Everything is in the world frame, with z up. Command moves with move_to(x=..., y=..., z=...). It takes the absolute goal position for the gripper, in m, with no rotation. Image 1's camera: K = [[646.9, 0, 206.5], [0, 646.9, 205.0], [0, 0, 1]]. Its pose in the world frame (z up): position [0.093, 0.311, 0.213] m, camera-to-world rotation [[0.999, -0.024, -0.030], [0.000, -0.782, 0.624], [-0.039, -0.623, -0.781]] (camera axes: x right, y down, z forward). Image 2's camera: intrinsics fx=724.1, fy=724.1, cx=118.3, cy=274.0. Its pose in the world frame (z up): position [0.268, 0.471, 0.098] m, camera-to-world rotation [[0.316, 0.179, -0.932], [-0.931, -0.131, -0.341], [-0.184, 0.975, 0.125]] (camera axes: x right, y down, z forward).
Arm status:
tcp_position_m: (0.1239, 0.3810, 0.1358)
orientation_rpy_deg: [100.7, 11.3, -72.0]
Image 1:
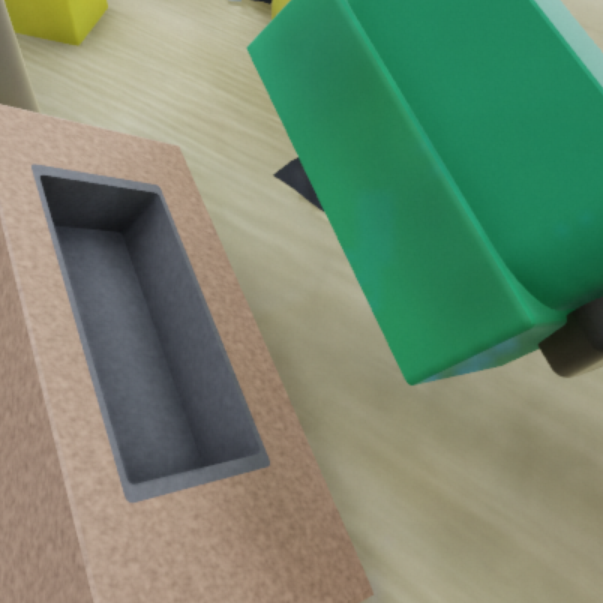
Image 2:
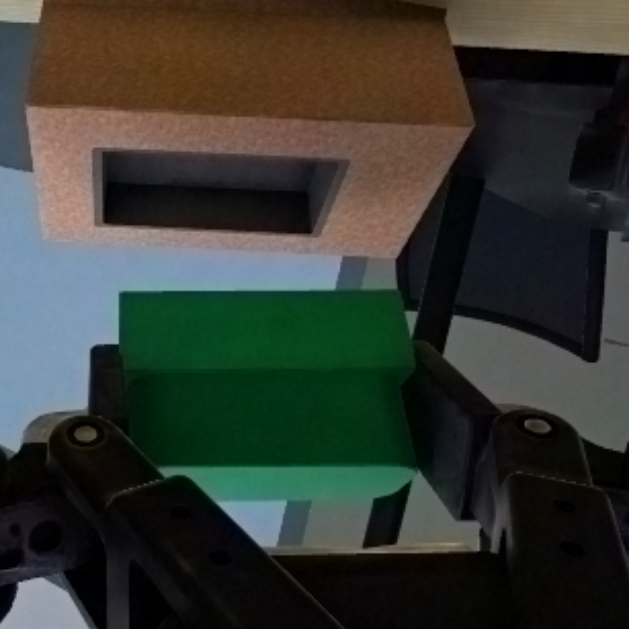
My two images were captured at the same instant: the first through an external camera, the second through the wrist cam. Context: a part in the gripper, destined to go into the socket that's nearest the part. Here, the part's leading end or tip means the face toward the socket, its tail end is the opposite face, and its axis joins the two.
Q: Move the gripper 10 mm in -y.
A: move_to(x=0.1239, y=0.3710, z=0.1358)
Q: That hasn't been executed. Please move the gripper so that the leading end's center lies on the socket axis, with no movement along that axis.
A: move_to(x=0.1135, y=0.3830, z=0.1443)
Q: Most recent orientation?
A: [100.7, 11.3, -72.0]
